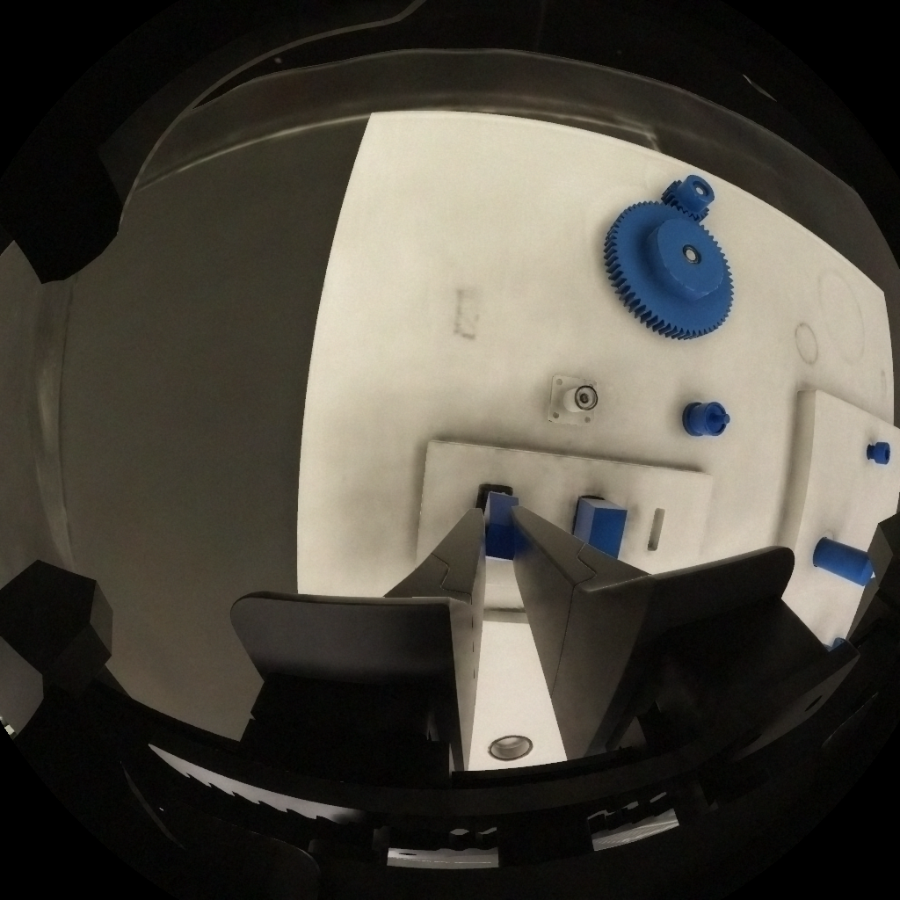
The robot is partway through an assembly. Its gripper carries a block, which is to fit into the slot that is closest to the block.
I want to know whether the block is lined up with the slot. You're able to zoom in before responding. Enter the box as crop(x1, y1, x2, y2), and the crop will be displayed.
crop(450, 450, 550, 550)
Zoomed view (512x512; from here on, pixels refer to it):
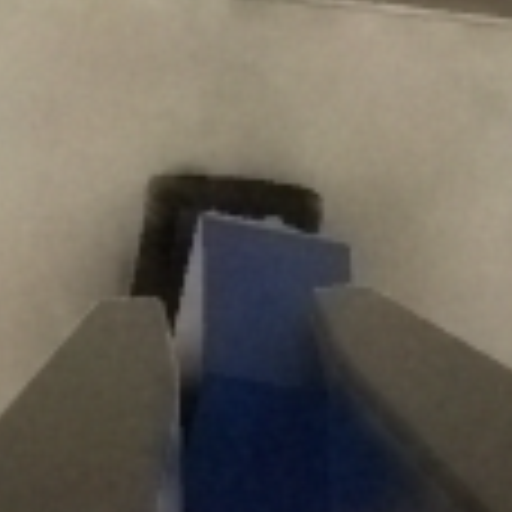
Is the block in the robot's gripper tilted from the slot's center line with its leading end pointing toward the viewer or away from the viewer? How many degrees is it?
0 degrees
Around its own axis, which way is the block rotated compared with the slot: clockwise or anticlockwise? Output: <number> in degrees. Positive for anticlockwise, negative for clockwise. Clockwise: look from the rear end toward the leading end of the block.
-5
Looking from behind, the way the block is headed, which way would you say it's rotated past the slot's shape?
Clockwise.
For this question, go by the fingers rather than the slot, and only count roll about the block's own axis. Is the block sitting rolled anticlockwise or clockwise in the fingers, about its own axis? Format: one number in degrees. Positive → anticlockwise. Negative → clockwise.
-14
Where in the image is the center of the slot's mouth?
(213,350)
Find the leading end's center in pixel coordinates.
(223,350)
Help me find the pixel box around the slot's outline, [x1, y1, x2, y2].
[140, 205, 287, 489]
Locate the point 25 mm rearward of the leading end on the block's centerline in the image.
(261,461)
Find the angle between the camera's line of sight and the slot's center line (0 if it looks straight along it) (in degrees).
15 degrees
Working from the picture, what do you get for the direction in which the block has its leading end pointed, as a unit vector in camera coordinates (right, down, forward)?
[0.03, -0.06, 1.00]
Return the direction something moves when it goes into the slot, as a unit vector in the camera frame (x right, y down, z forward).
[0.04, -0.06, 1.00]
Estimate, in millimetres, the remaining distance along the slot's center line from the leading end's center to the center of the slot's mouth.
0.3 mm
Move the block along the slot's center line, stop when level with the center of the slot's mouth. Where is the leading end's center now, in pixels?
(222,348)
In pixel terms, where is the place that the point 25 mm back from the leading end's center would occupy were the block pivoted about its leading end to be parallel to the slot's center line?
(260,463)
